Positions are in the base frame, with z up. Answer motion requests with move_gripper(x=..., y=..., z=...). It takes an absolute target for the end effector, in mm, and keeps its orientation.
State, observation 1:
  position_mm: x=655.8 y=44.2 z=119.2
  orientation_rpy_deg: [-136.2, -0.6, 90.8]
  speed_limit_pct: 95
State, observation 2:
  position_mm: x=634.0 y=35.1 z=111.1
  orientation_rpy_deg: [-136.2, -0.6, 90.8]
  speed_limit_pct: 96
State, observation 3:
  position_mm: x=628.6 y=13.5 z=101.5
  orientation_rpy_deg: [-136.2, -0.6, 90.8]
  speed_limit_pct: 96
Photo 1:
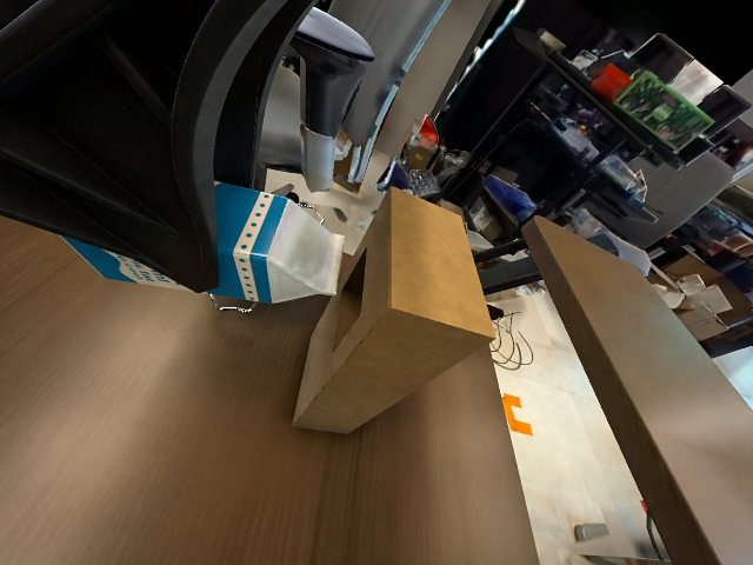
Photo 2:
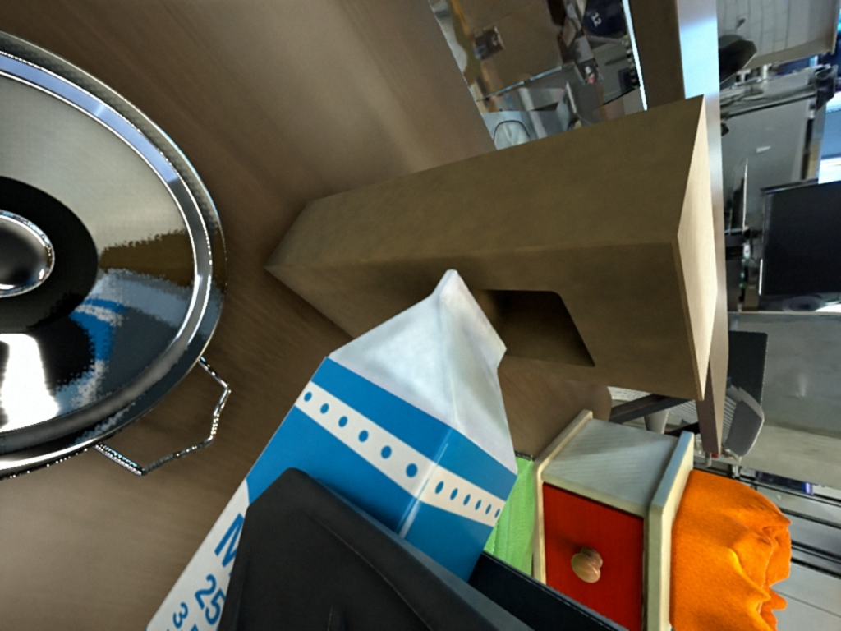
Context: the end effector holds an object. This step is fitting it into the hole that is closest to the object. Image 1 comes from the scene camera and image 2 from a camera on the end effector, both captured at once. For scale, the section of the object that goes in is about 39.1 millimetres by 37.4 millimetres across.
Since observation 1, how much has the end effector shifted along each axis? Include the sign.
x=-27.2 y=-30.7 z=-17.7

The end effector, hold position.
move_gripper(x=628.6, y=13.5, z=101.5)
